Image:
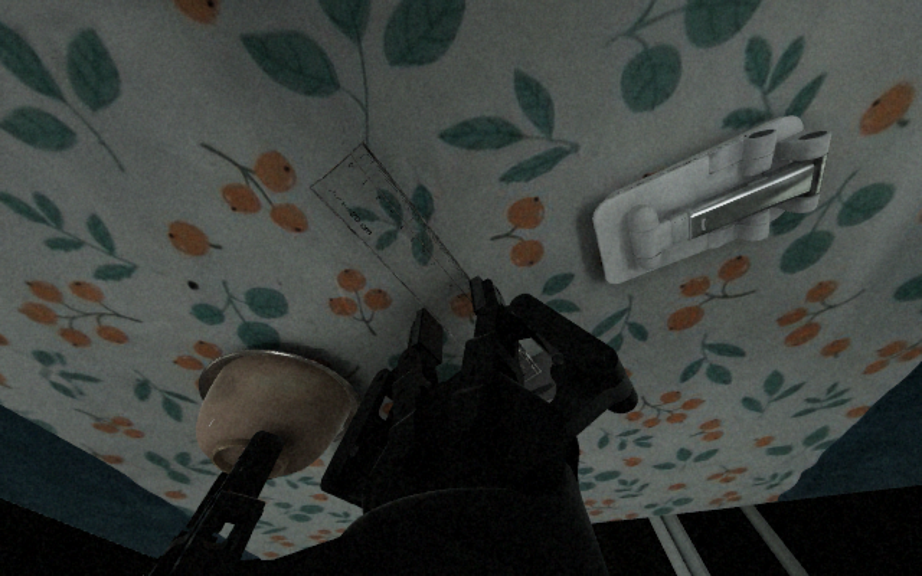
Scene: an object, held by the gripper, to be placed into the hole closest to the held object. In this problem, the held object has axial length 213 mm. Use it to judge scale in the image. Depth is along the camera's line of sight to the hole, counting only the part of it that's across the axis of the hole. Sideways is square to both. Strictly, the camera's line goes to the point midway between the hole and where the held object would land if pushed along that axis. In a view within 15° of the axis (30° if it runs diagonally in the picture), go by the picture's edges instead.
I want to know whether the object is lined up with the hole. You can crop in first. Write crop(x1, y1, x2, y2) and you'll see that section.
crop(420, 290, 590, 460)
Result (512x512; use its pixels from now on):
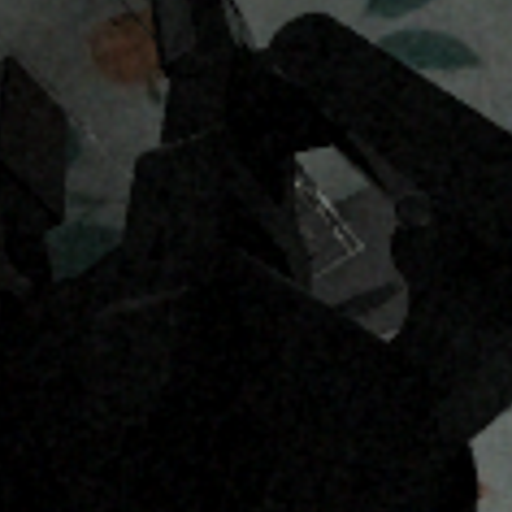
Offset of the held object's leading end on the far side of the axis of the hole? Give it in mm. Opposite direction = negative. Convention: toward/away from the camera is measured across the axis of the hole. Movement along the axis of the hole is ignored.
13.4
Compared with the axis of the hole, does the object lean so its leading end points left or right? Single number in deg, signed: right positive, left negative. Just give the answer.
1
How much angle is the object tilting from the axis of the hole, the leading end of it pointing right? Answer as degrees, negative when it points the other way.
1
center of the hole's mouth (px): (338, 314)
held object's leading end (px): (310, 281)
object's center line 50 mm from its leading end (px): (224, 181)
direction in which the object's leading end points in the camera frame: [0.56, 0.68, 0.47]
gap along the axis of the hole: 1.3 mm
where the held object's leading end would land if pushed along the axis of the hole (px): (312, 283)
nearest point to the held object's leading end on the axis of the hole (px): (336, 311)
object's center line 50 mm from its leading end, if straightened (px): (225, 178)
